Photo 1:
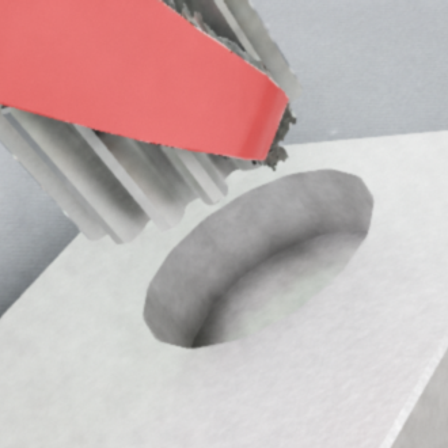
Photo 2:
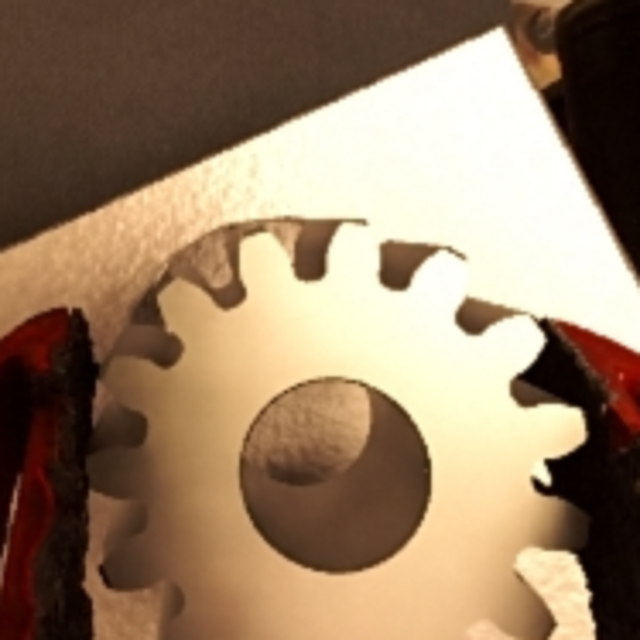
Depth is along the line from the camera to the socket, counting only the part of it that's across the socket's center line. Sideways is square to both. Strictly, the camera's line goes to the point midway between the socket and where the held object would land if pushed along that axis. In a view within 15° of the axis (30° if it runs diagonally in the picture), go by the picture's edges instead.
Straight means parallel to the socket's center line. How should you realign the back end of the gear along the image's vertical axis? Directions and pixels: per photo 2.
Tilt it up
